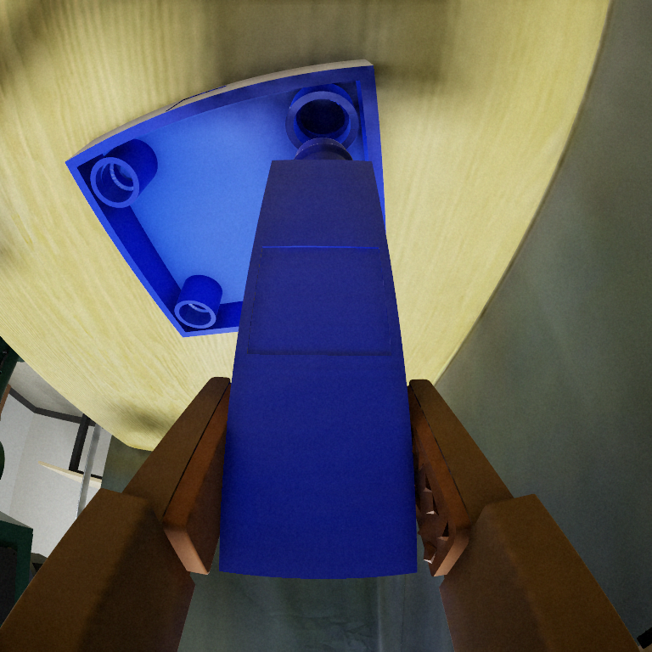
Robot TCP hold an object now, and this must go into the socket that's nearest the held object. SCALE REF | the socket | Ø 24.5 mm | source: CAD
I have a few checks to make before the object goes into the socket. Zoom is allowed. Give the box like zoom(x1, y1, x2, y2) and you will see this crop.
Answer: zoom(200, 60, 490, 350)
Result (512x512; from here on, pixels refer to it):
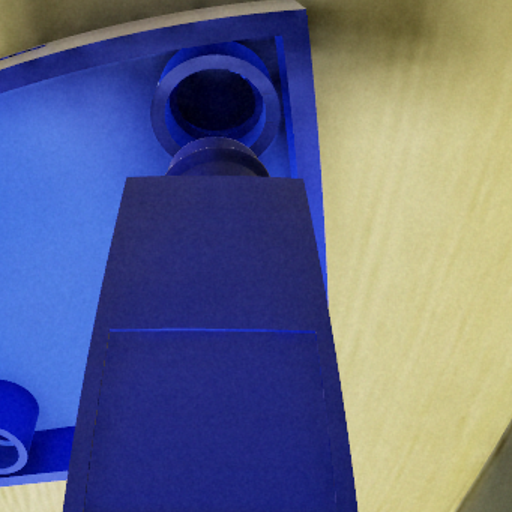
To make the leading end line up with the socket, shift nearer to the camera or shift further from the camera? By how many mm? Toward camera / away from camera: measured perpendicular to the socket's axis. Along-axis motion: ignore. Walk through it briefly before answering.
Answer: Leading end at (214, 175), socket at (215, 114)
Gap along the axis ≈ 23.7 mm
Pushed straight in, it lands at (215, 140)
Its miss has a component of 25.7 px further from the camera
Scale that way ≈ 3.66 px/mm
Offset = 25.7 / 3.66 = 7.0 mm
Answer: Nearer, 7.0 mm
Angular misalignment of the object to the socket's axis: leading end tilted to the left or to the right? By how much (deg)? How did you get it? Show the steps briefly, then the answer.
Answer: Leading end at (214, 175)
50 mm back along its center line: (211, 342)
If it were straight, that would be at (213, 309)
The difference has a component of 1.9 px to the left
At about 6.72 px/mm, that's 1.9 / 6.72 = 0.3 mm
Its tail end leans asin(0.3 / 50) = 0° that way
Answer: 0°
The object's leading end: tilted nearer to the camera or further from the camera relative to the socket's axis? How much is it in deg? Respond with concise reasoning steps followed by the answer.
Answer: If it were straight, the object would be seen about 23° from end-on
It's seen about 31° from end-on
Its tail end leans 31 - 23 = 8° further from the camera, so its leading end points nearer to the camera
Answer: Nearer, 8°
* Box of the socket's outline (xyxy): [164, 69, 266, 159]
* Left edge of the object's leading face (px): (166, 176)
